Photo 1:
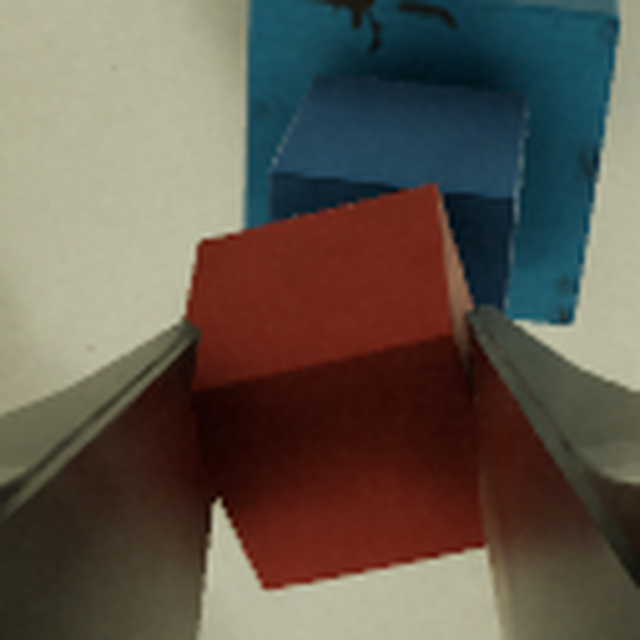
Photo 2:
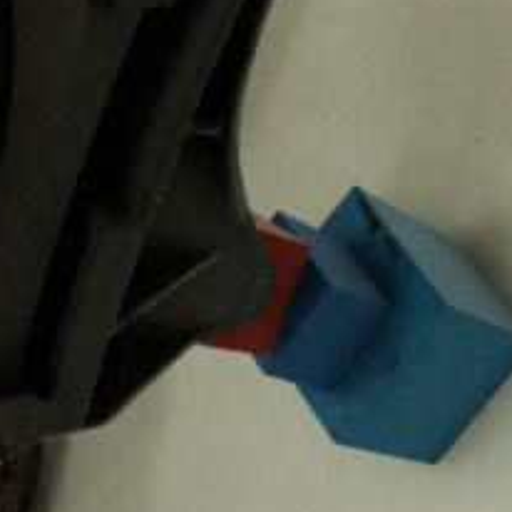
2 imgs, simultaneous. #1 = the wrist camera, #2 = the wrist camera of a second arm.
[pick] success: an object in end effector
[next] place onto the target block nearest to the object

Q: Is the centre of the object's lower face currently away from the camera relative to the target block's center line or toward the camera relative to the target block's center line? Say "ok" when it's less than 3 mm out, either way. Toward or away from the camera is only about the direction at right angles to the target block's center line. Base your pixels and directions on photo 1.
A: ok
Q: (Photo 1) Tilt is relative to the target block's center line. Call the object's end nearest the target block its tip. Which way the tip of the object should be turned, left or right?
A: It should be turned to the right.
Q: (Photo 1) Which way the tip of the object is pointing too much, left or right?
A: It points too much to the left.
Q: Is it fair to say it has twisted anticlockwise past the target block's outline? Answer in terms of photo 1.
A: Yes
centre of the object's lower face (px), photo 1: x=350, y=311
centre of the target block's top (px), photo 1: x=385, y=291
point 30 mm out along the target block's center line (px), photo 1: x=340, y=450
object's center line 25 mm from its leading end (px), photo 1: x=350, y=451
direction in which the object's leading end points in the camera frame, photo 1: [-0.03, -0.36, 0.93]
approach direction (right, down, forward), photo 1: [0.14, -0.35, 0.93]
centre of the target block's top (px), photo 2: x=268, y=290
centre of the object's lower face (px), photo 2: x=250, y=277
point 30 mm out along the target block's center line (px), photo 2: x=189, y=257
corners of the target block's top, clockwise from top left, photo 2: x=277, y=208, x=331, y=285, x=262, y=375, x=211, y=295
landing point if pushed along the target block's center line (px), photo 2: x=262, y=282
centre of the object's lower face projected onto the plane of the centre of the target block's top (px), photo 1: x=357, y=289
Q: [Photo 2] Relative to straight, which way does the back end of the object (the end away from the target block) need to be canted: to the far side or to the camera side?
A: Far side
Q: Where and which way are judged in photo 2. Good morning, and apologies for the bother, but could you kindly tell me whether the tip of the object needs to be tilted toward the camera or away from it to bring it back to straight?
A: Toward
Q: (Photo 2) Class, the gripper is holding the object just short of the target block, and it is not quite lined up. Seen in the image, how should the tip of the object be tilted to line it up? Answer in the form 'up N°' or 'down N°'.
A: down 5°
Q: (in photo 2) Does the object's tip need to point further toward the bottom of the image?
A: Yes
